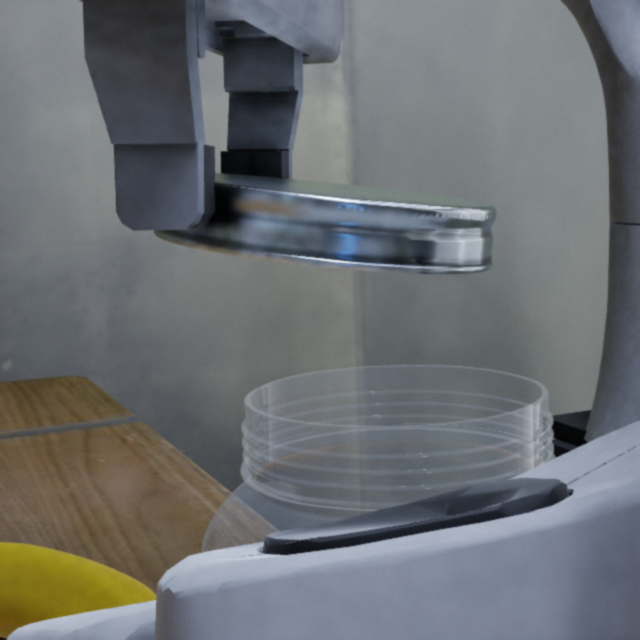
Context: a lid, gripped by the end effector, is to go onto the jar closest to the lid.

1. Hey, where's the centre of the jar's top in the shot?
[394, 391]

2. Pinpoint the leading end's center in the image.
[323, 249]

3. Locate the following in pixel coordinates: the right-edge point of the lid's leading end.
[491, 266]

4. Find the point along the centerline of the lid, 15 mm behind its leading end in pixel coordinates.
[329, 188]

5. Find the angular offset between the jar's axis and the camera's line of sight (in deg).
78.4°

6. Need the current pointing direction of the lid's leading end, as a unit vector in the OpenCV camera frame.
[-0.10, 0.98, 0.16]

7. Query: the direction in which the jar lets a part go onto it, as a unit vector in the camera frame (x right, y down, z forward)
[0.04, 0.99, 0.14]

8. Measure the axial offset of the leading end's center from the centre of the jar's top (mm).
36.8 mm

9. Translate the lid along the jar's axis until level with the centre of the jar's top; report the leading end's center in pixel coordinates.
[328, 394]

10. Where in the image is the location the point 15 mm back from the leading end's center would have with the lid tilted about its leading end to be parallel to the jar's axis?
[320, 188]

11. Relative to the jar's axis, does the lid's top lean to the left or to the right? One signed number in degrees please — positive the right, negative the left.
8.0

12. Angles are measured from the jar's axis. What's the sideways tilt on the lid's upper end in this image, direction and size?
Right, 8.0°

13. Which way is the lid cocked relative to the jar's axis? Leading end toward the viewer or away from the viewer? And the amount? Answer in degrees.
away, 0.9°
